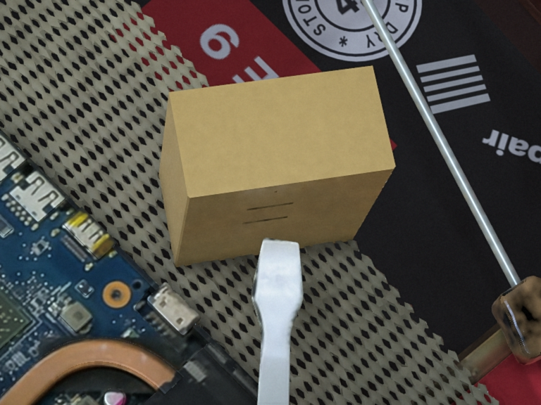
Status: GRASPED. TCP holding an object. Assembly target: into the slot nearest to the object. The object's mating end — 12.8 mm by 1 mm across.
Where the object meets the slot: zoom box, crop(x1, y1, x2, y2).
crop(130, 115, 420, 405)
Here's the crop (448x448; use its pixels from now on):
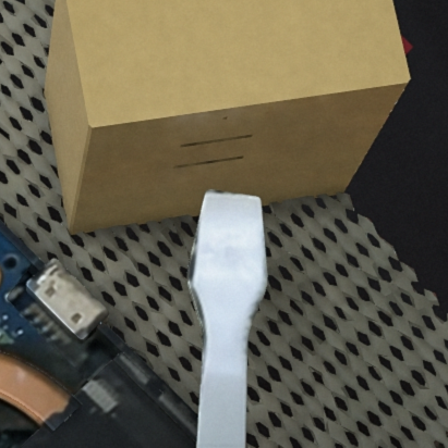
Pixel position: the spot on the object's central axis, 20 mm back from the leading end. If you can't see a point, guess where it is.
(228, 299)
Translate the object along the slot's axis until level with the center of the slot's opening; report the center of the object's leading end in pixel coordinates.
(221, 134)
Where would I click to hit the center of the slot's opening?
(216, 140)
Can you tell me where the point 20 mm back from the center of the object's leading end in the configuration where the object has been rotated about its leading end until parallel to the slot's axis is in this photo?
(254, 298)
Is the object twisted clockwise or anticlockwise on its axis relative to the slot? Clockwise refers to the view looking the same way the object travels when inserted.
anticlockwise
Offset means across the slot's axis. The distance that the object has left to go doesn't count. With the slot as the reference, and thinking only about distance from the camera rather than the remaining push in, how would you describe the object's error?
Closer to the camera than the target
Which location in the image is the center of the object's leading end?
(232, 190)
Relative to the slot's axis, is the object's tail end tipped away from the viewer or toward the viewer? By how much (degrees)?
3° toward
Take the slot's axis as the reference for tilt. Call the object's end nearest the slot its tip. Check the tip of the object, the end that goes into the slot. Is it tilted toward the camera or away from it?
Away from it
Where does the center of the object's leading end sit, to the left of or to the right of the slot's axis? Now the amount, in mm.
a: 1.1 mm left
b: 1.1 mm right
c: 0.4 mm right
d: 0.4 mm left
b
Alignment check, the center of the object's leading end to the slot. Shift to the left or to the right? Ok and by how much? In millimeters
1.1 mm left
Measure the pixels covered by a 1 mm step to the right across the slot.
5.6
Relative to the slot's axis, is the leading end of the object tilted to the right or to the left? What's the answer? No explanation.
right
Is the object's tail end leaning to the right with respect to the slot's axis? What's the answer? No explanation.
no
